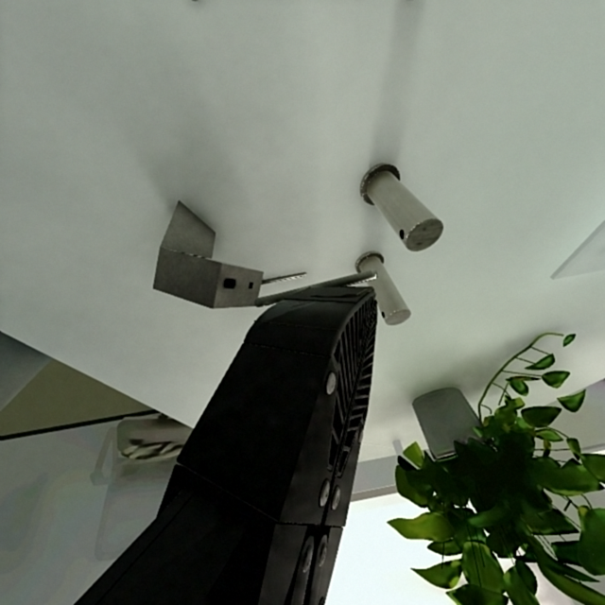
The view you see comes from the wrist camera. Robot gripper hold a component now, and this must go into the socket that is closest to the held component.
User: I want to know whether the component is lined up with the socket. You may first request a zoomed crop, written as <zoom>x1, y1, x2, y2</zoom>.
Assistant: <zoom>190, 250, 300, 360</zoom>
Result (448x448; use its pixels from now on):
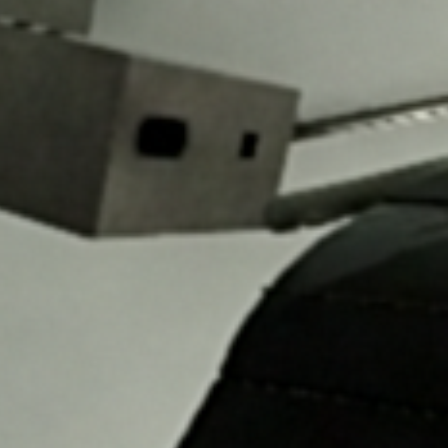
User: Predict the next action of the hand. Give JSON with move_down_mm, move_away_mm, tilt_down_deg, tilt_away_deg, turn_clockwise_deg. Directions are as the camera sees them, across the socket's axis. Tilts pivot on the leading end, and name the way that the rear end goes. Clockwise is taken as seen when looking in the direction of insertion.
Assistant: {"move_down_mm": -5.7, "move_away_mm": 1.5, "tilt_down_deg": 28, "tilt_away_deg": -1, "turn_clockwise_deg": 0}
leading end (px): [266, 219]
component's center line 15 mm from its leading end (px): [392, 189]
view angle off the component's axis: 64°
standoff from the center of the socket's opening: 17 mm
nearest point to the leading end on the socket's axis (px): [288, 172]
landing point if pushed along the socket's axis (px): [140, 181]
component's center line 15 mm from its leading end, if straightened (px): [386, 255]
